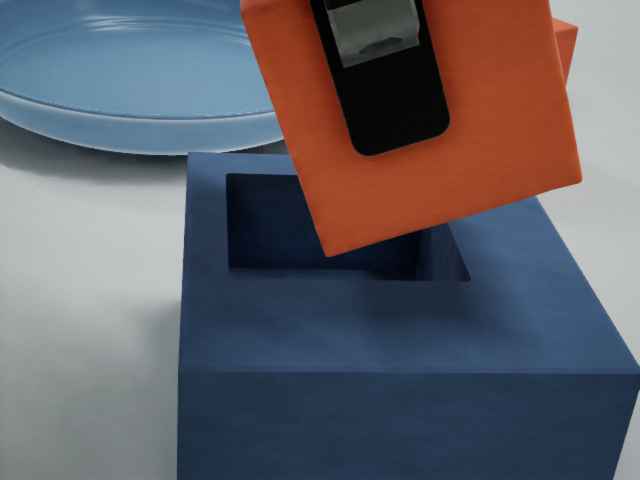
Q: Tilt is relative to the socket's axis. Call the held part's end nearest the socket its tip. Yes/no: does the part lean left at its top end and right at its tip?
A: yes
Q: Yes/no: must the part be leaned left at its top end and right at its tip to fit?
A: no
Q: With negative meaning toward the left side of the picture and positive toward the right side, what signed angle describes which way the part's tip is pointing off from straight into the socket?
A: +20°
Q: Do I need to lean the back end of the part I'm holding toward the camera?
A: No.
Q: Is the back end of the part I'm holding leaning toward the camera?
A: Yes.
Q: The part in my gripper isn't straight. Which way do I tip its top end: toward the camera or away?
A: Away from the camera.
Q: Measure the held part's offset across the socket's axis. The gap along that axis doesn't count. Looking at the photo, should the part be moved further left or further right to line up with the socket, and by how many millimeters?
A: Further left, 22.7 mm
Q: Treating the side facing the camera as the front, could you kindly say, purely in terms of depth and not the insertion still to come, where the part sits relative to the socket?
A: In front of it
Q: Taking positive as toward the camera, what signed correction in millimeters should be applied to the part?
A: -14.6 mm
